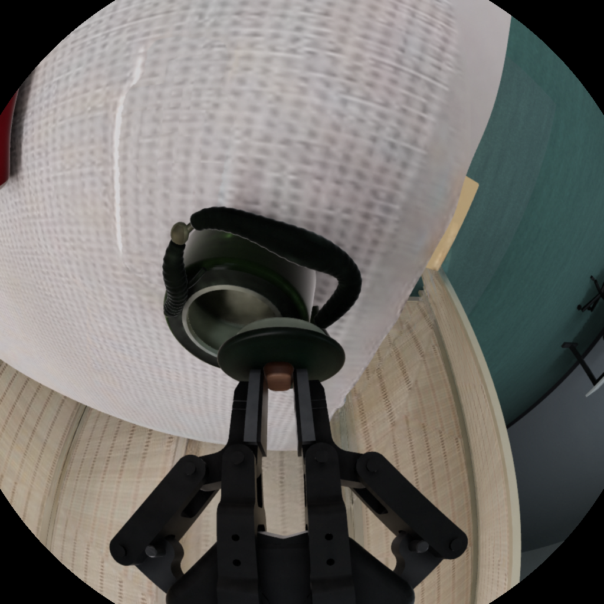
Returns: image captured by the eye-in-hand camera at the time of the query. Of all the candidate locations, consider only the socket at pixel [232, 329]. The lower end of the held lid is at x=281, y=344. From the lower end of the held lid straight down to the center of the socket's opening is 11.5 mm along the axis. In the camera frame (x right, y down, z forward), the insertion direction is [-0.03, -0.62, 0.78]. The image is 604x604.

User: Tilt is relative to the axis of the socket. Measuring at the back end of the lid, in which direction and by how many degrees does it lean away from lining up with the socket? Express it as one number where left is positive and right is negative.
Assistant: -4°
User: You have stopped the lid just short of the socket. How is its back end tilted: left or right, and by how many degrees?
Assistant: Right, 4°
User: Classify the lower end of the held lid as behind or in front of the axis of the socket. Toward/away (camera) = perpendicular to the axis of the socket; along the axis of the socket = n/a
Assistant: in front
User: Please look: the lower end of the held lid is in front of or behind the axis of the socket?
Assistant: in front
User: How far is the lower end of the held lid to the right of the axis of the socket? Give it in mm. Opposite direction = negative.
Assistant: 26.8
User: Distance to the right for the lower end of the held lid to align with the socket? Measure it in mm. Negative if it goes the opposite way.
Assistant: -26.8
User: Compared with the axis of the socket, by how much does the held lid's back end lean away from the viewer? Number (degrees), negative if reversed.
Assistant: 11
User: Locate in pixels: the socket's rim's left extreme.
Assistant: x=186, y=321
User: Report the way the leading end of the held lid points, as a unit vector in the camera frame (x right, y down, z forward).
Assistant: [-0.05, -0.76, 0.65]
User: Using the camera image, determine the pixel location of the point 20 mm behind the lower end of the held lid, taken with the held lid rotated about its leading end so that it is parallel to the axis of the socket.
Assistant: x=280, y=376
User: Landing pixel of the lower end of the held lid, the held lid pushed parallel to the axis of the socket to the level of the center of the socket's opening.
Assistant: x=281, y=328
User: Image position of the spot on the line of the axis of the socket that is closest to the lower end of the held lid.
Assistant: x=228, y=344
